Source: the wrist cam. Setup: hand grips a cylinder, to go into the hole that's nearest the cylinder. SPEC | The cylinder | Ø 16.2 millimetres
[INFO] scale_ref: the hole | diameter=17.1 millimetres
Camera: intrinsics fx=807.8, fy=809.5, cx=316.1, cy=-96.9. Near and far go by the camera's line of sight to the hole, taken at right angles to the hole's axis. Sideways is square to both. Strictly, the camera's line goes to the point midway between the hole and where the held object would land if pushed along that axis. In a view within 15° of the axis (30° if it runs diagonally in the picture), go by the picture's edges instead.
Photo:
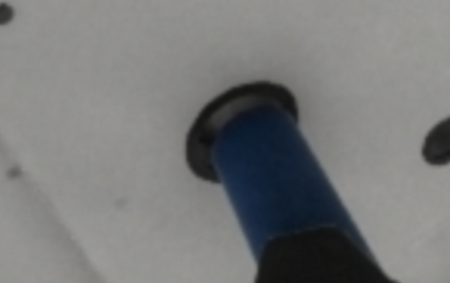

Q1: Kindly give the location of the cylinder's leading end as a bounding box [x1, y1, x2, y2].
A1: [210, 103, 295, 177]

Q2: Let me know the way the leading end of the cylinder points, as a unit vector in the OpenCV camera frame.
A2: [-0.39, -0.40, 0.83]

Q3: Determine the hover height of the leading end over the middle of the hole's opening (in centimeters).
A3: 0.26 cm

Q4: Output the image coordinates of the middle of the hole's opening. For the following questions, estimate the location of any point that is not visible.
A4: (243, 134)

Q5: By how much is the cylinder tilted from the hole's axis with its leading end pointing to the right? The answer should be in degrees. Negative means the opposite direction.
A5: +3

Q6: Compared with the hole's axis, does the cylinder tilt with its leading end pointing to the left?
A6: No

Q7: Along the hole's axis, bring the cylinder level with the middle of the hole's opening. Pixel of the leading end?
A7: (248, 132)

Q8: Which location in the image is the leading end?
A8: (253, 141)

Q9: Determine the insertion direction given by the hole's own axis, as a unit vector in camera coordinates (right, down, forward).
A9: [-0.43, -0.38, 0.81]
